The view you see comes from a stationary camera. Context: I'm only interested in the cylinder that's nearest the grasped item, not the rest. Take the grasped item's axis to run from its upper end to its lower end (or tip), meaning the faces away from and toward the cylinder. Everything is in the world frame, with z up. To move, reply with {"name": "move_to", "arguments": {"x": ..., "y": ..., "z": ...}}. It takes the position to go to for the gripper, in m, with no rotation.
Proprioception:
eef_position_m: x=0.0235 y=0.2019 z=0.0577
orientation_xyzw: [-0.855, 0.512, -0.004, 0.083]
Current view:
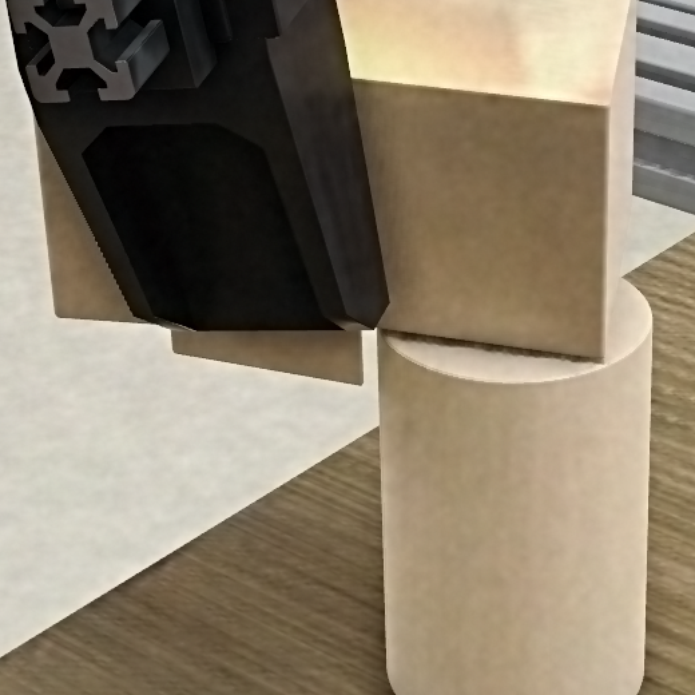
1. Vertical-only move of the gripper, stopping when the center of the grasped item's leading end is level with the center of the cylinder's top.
{"name": "move_to", "arguments": {"x": 0.0235, "y": 0.2019, "z": 0.0559}}
